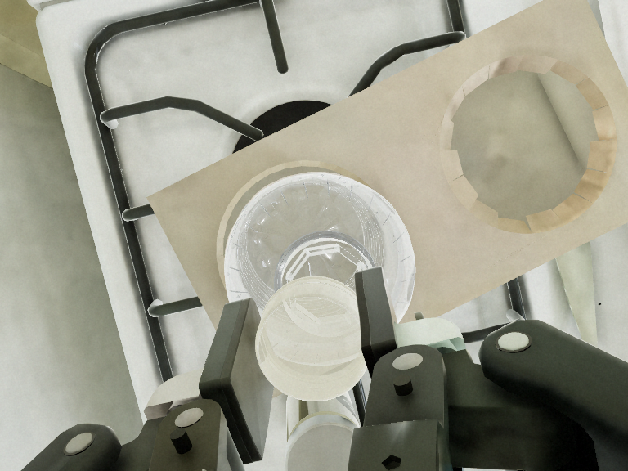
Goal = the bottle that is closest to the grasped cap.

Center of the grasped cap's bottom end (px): (315,329)
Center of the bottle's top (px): (329,288)
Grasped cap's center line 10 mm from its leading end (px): (313,344)
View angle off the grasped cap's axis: 21°
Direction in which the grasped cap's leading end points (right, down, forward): [0.06, -0.21, 0.98]
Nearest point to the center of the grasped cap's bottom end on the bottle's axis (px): (330,290)
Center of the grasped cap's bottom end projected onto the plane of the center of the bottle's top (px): (314,325)
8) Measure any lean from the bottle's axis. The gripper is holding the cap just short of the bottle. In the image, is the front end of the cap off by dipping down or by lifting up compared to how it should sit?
up
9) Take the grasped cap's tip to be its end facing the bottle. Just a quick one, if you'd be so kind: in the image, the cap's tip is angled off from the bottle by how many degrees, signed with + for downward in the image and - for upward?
-9°
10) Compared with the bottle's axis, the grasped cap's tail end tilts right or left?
Left
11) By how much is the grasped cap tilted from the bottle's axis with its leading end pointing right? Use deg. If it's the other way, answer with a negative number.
6
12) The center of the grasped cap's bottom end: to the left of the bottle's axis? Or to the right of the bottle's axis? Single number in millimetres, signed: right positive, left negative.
-3.6
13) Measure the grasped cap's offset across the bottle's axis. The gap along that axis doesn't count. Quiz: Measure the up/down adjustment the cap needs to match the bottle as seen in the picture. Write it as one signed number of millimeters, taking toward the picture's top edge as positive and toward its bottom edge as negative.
+9.6 mm
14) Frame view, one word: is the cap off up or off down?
down
